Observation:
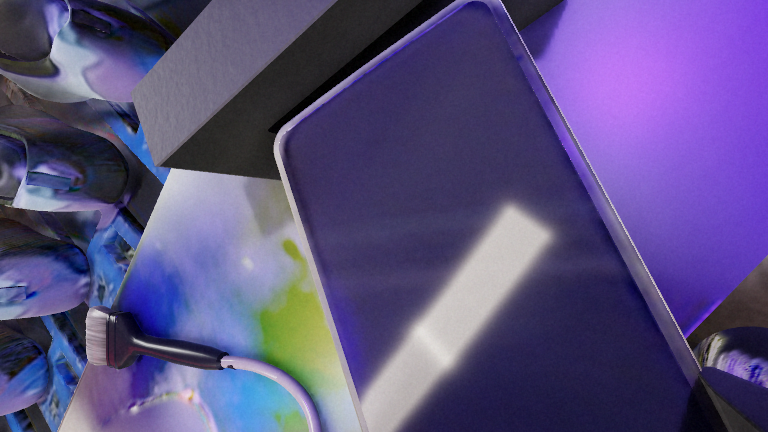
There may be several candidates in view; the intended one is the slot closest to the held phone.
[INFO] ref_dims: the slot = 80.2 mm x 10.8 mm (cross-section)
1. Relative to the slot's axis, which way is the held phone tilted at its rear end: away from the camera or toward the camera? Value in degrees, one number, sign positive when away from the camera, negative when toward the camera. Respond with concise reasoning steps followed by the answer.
Leading end at [368, 71]
50 mm back along its center line: [431, 225]
If it were straight, that would be at [443, 221]
The difference has a component of 1.1 px toward the camera
At about 0.51 px/mm, that's 1.1 / 0.51 = 2.2 mm
Its rear end leans asin(2.2 / 50) = 3° that way, so its leading end points away from the camera
Answer: -3
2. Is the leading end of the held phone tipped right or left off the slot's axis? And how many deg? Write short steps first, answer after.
Leading end at [368, 71]
50 mm back along its center line: [431, 225]
If it were straight, that would be at [443, 221]
The difference has a component of 12.8 px left
At about 3.76 px/mm, that's 12.8 / 3.76 = 3.4 mm
Its rear end leans asin(3.4 / 50) = 4° that way, so its leading end points right
Answer: 4° right
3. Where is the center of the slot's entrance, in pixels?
[366, 61]
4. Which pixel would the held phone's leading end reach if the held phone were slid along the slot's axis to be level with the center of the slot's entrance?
[362, 59]
